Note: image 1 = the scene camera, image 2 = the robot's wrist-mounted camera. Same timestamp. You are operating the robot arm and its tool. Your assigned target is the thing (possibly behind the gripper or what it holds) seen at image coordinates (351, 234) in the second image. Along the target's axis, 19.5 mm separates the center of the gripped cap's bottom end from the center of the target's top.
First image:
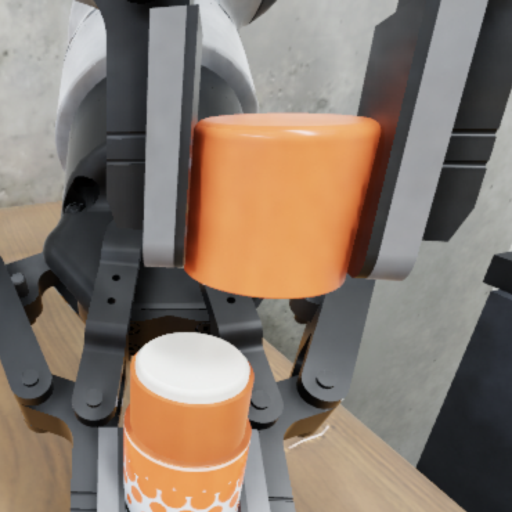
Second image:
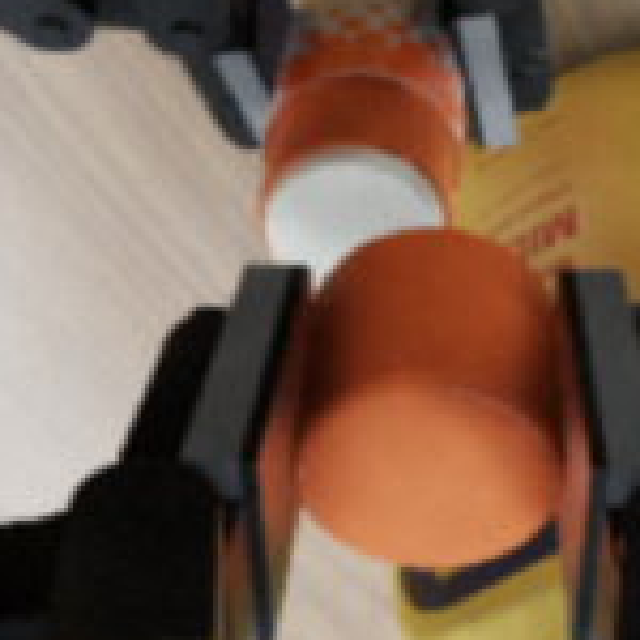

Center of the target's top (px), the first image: (191, 357)
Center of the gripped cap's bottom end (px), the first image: (260, 268)
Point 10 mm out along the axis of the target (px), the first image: (194, 314)
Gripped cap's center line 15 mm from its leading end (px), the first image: (273, 182)
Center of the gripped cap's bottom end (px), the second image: (433, 328)
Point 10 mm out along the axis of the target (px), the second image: (344, 284)
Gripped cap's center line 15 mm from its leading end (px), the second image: (430, 417)
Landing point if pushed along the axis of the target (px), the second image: (438, 225)
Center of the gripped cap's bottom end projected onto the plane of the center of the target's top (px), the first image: (246, 358)
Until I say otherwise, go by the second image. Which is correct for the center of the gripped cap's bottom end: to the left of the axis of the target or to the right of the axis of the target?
Right
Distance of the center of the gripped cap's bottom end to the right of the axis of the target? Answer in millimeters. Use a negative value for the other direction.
10.7
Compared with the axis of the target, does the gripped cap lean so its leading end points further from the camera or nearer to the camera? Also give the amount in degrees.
3° further
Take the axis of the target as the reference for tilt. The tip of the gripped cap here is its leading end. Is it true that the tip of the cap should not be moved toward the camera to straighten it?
No
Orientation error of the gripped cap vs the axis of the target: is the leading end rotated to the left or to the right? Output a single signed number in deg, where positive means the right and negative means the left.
-1
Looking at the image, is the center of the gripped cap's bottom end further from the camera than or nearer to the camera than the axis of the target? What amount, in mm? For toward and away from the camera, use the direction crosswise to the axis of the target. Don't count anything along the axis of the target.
2.7 mm nearer
